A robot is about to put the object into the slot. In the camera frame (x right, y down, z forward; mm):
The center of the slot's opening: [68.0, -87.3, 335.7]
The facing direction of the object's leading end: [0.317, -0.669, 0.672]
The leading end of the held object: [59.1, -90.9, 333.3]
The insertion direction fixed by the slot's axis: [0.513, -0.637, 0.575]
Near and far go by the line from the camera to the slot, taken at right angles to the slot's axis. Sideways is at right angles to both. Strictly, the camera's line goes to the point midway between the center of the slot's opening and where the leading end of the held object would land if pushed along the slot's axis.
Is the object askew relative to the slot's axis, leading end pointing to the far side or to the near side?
Far side

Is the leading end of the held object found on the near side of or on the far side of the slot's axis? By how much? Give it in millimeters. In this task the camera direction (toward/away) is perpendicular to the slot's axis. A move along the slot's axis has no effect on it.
0.1 mm to the near side

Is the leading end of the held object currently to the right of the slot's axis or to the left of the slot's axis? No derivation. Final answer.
Left

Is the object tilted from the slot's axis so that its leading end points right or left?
Left
